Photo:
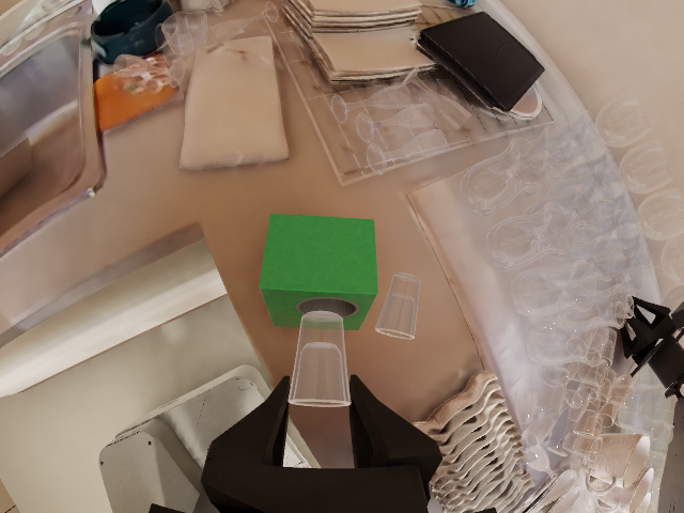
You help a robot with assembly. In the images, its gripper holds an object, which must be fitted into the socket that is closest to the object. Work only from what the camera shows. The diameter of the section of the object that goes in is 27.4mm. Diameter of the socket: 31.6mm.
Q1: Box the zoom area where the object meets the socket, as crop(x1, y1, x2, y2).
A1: crop(250, 300, 400, 450)
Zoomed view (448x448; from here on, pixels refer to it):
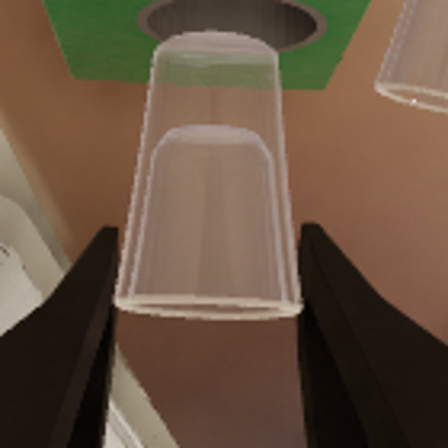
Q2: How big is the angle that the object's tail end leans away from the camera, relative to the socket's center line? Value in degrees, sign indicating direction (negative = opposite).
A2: -2.9
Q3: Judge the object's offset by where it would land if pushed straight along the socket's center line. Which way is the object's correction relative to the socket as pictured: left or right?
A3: Right
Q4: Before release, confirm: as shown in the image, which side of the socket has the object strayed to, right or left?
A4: Left
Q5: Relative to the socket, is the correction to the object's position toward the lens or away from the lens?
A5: Toward the lens
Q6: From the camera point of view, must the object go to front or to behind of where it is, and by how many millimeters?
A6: To front, 11 mm
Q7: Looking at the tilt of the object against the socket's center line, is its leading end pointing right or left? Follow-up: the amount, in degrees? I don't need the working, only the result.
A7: 0.1° right
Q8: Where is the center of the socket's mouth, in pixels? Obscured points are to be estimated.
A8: x=231, y=26
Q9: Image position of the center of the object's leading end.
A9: x=216, y=52
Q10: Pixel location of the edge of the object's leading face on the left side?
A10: x=154, y=50
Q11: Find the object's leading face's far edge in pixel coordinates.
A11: x=215, y=73
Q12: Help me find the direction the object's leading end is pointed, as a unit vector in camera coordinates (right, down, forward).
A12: [0.01, -0.84, 0.54]
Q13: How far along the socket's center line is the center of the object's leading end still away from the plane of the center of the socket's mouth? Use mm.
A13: 2 mm
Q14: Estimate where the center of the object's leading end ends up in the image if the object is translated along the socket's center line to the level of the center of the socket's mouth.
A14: x=216, y=45
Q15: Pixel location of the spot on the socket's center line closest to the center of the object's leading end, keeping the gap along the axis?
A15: x=231, y=34
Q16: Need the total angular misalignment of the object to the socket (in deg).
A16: 2.9
